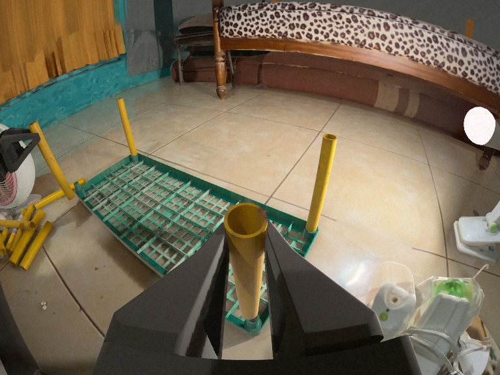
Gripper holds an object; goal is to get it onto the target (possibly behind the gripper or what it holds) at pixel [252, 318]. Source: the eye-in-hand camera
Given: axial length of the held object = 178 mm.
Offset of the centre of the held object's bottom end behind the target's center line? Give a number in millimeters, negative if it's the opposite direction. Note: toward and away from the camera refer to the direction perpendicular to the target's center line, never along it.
-2
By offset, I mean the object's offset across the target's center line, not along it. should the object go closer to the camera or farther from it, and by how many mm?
farther from the camera, 2 mm
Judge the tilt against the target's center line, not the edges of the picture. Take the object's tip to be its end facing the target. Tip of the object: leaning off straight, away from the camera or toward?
Away
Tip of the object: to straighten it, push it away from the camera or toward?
Toward
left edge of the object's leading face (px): (240, 311)
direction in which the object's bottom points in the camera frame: [0.01, 0.69, 0.72]
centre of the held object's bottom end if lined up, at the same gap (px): (252, 309)
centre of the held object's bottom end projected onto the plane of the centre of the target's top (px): (249, 319)
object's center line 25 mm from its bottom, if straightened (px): (248, 302)
